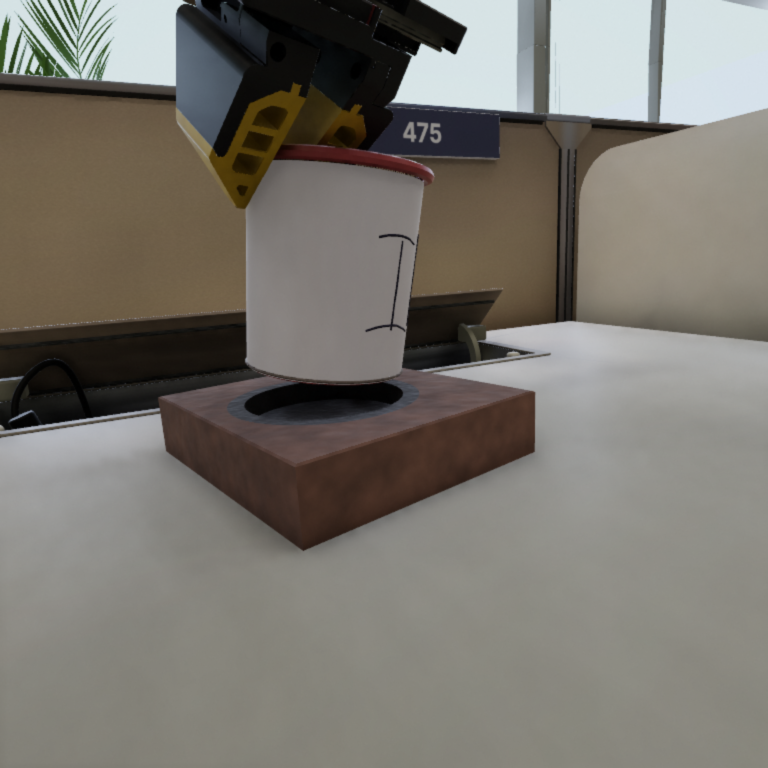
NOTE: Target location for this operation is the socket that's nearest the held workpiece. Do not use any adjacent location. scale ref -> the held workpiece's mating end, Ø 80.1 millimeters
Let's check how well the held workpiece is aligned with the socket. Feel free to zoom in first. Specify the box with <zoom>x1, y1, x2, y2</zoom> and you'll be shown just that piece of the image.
<zoom>160, 80, 530, 450</zoom>
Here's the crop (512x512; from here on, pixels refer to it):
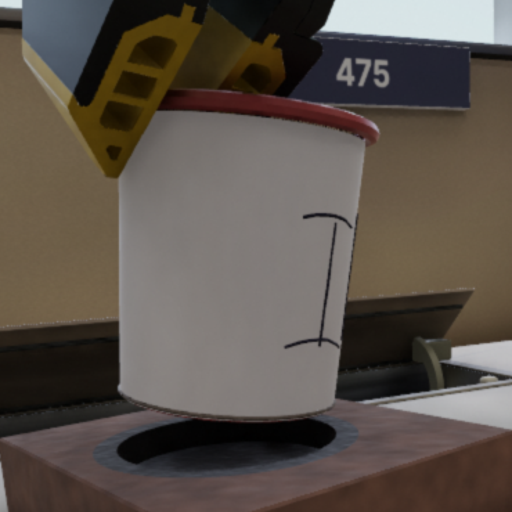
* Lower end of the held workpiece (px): [228, 397]
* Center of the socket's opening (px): [228, 438]
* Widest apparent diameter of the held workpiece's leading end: 217 px
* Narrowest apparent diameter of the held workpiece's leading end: 46 px
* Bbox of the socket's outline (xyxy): [117, 414, 335, 470]
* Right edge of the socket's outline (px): [335, 429]
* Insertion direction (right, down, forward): [0.05, 0.97, 0.22]
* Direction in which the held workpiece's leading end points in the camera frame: [-0.08, 0.97, 0.24]
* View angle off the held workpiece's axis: 78°
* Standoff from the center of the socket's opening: 14.8 mm
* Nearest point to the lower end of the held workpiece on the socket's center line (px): [224, 399]
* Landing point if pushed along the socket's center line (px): [231, 436]
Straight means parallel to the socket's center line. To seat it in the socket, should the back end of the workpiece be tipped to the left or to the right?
left
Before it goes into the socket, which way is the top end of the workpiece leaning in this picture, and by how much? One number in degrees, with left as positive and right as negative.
-8°
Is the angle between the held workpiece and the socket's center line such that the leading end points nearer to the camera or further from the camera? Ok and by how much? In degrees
Further, 2°
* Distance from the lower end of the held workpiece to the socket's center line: 3.4 mm
